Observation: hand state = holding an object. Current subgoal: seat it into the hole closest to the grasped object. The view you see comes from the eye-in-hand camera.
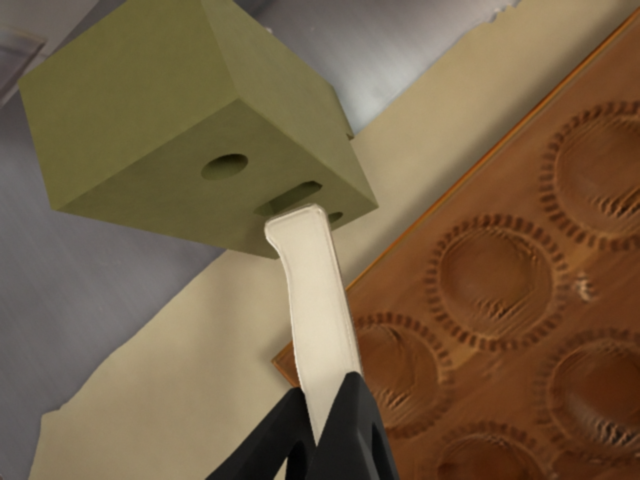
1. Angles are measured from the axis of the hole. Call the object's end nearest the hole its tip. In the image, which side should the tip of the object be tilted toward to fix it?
Left
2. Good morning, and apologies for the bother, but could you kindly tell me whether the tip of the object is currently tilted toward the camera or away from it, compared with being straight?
Away
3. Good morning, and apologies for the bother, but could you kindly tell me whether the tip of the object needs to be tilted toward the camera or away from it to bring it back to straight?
Toward
